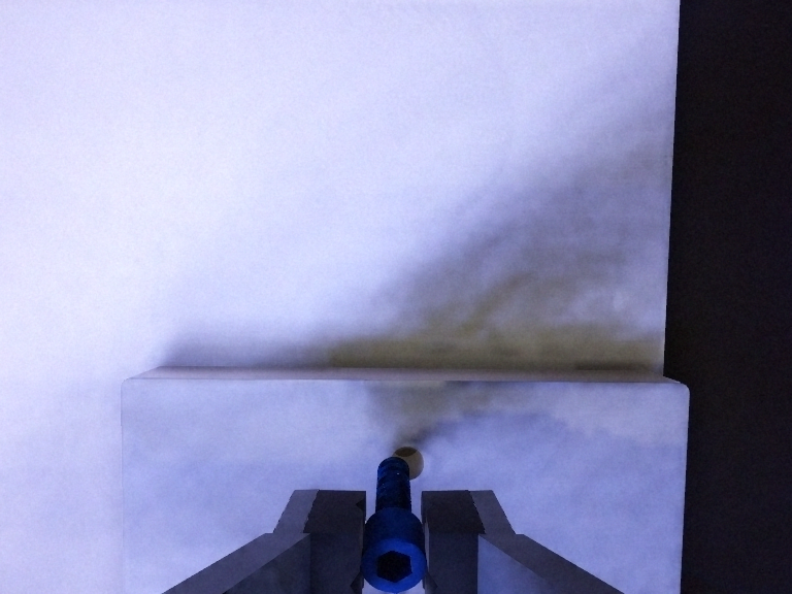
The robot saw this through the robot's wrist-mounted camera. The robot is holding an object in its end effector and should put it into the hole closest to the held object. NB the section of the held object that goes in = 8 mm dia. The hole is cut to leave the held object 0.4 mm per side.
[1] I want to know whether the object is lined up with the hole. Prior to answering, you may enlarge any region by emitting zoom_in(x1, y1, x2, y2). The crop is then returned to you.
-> zoom_in(310, 390, 490, 570)
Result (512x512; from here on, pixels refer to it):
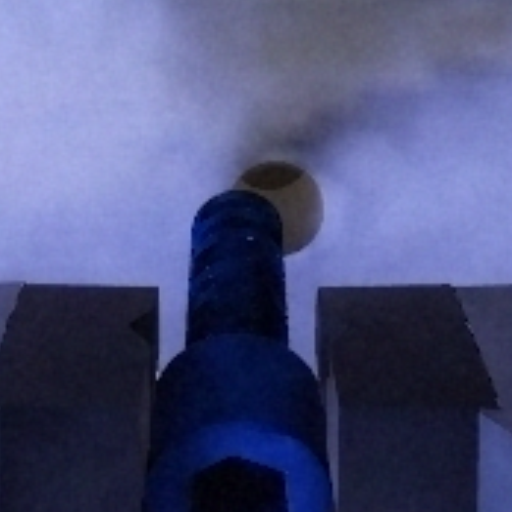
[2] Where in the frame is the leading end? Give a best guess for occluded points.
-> (236, 225)
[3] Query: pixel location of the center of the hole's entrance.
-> (275, 209)
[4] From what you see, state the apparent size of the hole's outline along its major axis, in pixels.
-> 96 px
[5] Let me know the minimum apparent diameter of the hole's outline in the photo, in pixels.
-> 92 px
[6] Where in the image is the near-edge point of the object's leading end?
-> (234, 185)
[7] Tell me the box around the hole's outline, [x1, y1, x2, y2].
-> [227, 163, 323, 255]
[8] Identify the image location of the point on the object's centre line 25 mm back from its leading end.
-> (237, 463)
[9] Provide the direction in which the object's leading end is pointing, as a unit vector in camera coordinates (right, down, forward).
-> [-0.01, -0.22, 0.98]
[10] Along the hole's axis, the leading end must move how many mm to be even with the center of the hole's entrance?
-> 3.5 mm
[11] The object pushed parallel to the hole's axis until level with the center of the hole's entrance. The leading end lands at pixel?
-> (236, 207)
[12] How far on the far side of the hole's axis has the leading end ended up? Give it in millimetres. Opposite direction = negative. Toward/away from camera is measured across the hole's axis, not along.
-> -0.5
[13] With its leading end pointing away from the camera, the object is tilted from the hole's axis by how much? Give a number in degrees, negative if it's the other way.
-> -10
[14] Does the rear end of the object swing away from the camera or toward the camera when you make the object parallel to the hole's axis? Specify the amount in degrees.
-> Toward, 10°
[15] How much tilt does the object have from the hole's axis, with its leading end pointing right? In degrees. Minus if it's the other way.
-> 1
